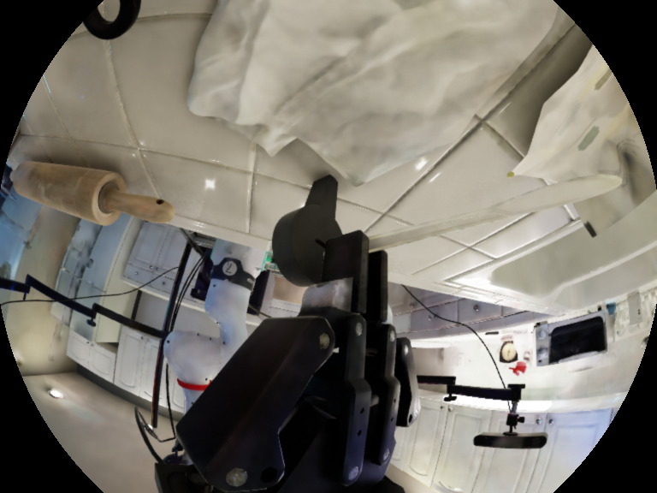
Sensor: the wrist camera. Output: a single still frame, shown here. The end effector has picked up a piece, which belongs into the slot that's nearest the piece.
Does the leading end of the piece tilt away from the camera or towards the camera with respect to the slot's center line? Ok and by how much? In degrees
0°
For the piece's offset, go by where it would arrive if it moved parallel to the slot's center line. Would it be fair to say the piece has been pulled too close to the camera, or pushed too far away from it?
pulled
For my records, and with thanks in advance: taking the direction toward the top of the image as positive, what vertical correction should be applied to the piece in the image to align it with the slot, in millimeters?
+7 mm
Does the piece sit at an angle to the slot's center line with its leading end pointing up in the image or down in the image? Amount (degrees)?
down, 1°
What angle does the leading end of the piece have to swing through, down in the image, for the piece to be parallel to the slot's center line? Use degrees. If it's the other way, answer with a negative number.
-1
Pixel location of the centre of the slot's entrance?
(321, 243)
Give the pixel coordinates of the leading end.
(324, 255)
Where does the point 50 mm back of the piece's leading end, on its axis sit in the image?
(408, 235)
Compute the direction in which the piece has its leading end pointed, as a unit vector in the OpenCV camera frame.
[-0.76, 0.20, 0.62]
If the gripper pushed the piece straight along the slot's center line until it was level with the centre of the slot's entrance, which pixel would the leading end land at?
(321, 256)
